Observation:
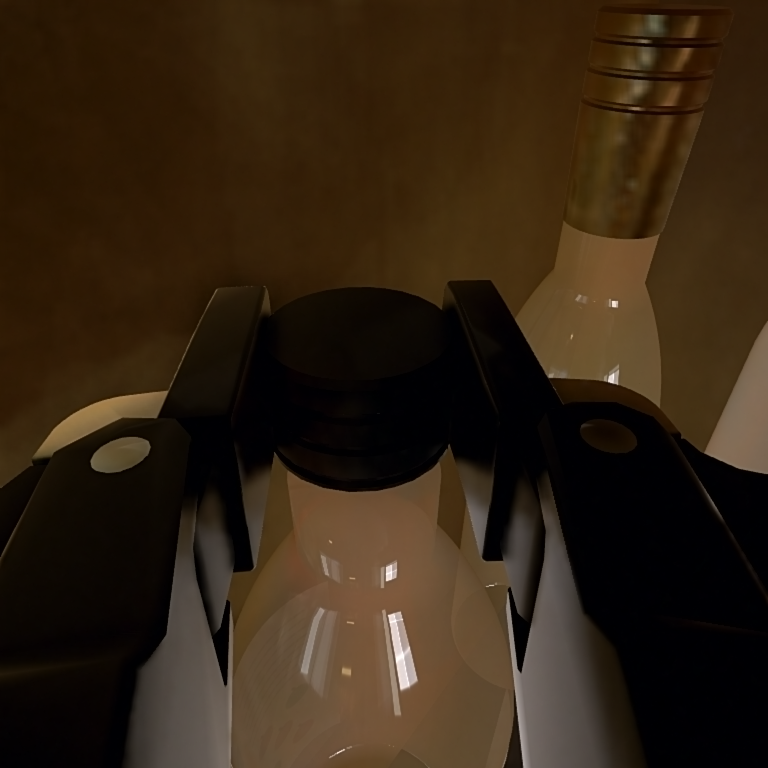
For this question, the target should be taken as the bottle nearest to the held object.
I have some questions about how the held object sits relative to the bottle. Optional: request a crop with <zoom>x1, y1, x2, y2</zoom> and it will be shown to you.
<zoom>200, 260, 530, 590</zoom>
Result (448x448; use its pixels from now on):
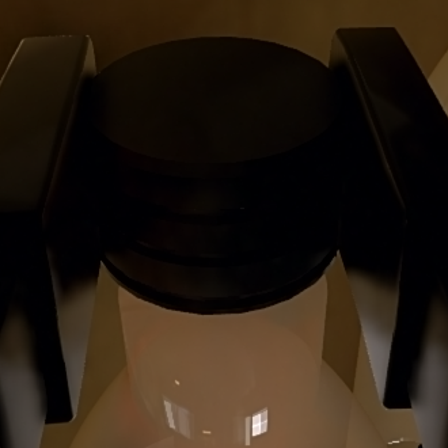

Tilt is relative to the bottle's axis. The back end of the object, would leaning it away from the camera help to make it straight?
No

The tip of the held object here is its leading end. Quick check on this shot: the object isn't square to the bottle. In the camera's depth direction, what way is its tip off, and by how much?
Toward the camera, 2°

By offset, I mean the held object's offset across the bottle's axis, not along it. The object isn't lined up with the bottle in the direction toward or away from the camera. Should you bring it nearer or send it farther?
Nearer

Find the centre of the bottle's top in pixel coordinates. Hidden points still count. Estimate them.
(223, 284)

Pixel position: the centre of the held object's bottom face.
(219, 227)

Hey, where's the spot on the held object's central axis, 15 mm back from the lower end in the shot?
(215, 122)

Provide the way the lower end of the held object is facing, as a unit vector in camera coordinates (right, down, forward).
[0.00, 0.82, 0.57]

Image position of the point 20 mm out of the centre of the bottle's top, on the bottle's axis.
(220, 147)

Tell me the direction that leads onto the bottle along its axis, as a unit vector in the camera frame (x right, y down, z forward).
[-0.01, 0.81, 0.59]

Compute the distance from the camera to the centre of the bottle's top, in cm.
9.4 cm

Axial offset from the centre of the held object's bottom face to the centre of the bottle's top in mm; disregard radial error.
4.9 mm

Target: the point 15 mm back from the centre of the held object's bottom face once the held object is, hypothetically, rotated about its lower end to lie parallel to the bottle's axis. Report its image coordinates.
(216, 123)

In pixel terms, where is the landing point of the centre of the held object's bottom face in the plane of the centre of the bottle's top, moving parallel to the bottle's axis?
(219, 257)
